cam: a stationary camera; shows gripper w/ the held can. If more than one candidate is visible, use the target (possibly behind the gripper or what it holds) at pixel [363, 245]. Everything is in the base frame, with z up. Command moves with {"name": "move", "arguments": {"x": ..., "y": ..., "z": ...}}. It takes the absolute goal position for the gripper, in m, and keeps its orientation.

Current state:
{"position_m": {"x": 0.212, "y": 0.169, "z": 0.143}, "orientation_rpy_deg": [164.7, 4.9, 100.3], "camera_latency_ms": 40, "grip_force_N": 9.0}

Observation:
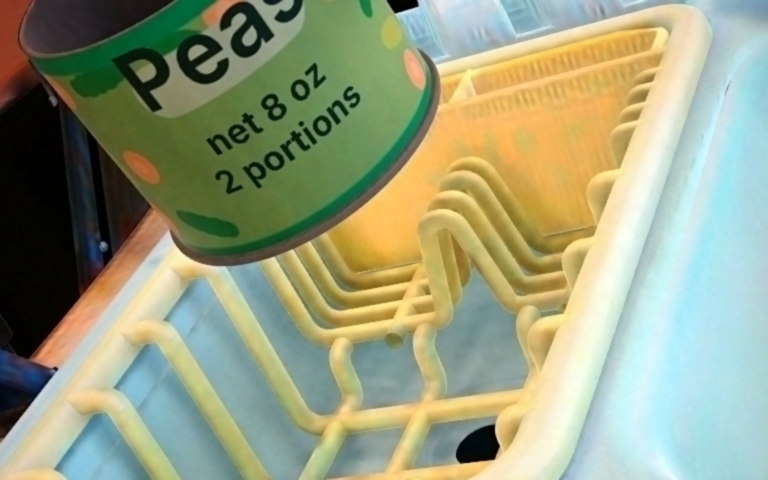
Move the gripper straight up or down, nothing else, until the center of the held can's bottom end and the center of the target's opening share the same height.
{"name": "move", "arguments": {"x": 0.212, "y": 0.169, "z": 0.117}}
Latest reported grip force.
9.0 N
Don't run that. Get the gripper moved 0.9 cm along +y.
{"name": "move", "arguments": {"x": 0.212, "y": 0.178, "z": 0.143}}
